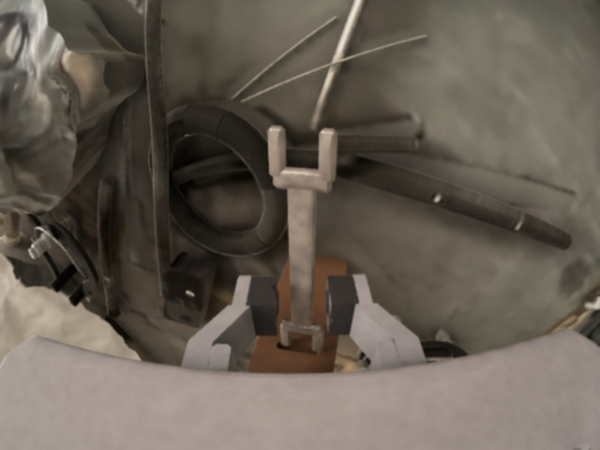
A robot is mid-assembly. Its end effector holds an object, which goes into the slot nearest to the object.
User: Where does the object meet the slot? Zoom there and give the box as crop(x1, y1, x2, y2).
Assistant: crop(200, 220, 380, 400)
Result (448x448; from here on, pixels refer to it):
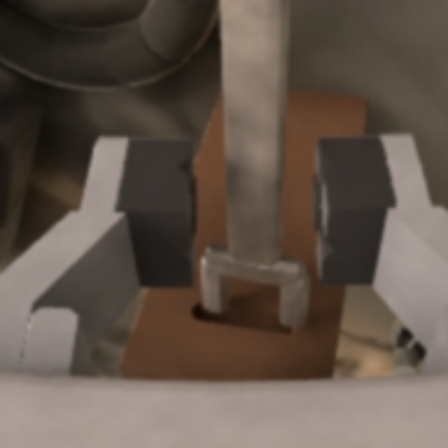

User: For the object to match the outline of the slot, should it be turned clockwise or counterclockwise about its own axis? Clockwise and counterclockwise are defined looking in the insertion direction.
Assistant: counterclockwise

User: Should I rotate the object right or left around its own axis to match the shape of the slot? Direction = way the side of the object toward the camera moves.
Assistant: right

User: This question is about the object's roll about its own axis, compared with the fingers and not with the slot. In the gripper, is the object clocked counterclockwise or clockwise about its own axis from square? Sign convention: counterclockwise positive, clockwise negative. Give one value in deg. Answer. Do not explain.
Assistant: -14

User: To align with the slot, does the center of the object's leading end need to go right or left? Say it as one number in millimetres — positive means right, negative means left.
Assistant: -2

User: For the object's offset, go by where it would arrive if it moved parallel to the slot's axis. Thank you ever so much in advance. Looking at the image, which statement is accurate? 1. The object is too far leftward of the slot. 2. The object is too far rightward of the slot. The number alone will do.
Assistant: 2

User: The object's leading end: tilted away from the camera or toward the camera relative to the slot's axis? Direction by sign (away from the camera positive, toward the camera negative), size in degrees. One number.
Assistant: 0

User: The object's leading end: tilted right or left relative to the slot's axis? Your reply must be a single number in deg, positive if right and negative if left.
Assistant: -1

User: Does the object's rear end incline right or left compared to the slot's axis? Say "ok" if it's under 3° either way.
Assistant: ok
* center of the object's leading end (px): [254, 316]
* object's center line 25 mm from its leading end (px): [254, 234]
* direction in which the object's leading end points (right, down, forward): [0.00, 0.85, 0.53]

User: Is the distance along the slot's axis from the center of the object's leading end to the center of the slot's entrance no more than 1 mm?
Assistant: yes
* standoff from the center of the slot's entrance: 1 mm
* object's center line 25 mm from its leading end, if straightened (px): [252, 235]
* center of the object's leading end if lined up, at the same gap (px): [244, 316]
